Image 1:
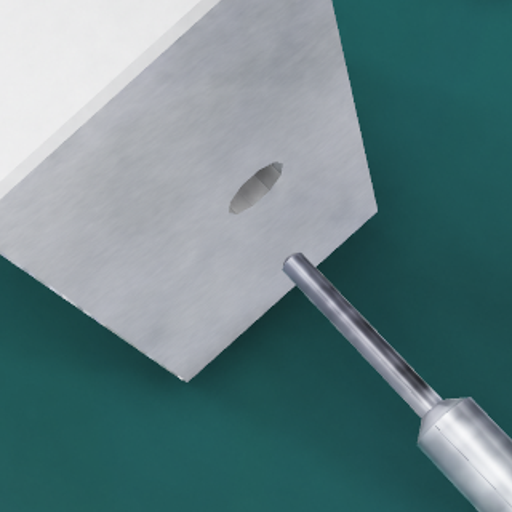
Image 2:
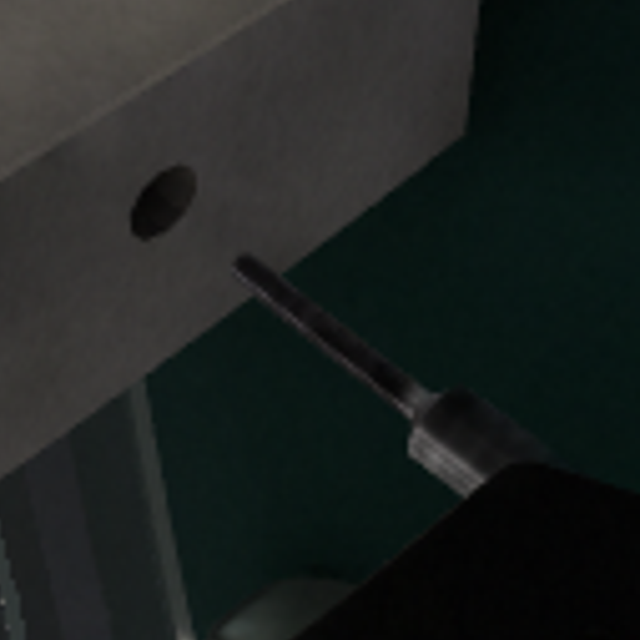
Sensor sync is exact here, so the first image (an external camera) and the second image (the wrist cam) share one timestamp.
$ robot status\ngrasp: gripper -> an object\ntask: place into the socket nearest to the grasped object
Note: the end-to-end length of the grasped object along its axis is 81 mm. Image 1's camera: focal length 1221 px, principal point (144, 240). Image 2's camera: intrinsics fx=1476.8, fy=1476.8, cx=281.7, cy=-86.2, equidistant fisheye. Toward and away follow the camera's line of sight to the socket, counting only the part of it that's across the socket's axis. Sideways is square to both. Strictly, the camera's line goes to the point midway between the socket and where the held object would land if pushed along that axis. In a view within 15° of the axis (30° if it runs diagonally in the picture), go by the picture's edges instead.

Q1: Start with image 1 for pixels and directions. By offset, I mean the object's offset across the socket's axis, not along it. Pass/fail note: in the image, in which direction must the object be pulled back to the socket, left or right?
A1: Right
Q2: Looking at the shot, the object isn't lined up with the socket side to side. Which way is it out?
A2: Left
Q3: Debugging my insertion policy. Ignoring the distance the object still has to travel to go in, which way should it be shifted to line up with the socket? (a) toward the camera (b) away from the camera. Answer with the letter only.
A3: a
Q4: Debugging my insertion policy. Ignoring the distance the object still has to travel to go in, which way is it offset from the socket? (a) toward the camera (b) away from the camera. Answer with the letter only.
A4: b
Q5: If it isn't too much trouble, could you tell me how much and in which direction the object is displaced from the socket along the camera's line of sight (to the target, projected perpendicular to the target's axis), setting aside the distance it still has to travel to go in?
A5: 0.9 mm away from the camera
